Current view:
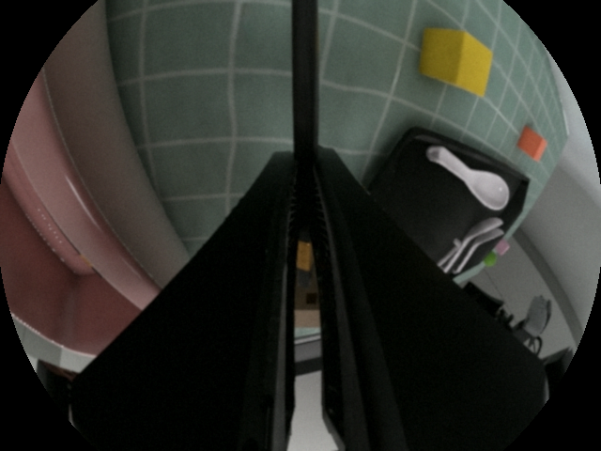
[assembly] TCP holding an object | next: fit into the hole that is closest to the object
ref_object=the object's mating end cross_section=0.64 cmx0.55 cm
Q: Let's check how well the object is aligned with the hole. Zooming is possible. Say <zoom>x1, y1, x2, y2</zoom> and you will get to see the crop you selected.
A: <zoom>270, 240, 370, 340</zoom>
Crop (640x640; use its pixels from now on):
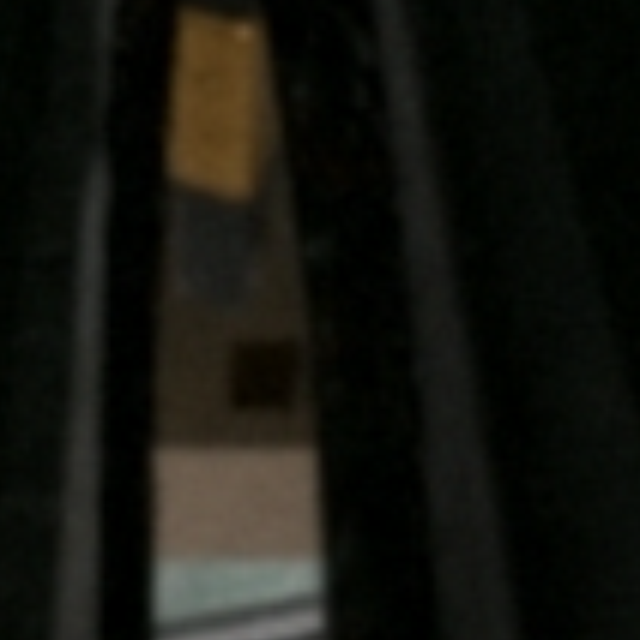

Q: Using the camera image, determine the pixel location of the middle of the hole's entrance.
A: (265, 376)

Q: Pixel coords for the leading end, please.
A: (224, 275)

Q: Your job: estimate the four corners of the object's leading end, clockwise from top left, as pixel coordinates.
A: (206, 231), (272, 252), (244, 320), (176, 298)

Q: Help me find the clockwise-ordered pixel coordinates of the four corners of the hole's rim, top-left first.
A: (227, 339), (302, 338), (305, 414), (228, 415)

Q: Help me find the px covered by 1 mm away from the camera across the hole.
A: 9.9

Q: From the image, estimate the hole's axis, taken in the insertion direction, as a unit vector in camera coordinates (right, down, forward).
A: [0.01, 0.71, 0.71]

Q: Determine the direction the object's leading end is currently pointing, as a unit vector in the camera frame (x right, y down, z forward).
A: [0.01, 0.69, 0.73]

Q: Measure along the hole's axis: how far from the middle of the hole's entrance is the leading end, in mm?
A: 18 mm

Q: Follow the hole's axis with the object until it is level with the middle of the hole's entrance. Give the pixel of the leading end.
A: (222, 374)

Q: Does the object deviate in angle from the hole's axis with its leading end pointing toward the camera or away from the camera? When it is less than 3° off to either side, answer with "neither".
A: neither

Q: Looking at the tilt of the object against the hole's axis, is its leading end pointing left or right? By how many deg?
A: 0°

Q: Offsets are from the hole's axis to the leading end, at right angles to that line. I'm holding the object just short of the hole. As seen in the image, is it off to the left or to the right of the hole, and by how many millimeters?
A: To the left, 4 mm

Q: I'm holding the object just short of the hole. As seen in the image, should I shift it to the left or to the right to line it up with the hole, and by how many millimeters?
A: To the right, 4 mm

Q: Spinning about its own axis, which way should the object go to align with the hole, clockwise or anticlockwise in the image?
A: It should go anticlockwise.

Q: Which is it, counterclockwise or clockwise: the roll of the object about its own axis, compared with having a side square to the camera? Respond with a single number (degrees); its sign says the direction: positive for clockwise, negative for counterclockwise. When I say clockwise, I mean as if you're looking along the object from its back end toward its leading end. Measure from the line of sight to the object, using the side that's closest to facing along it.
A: 20
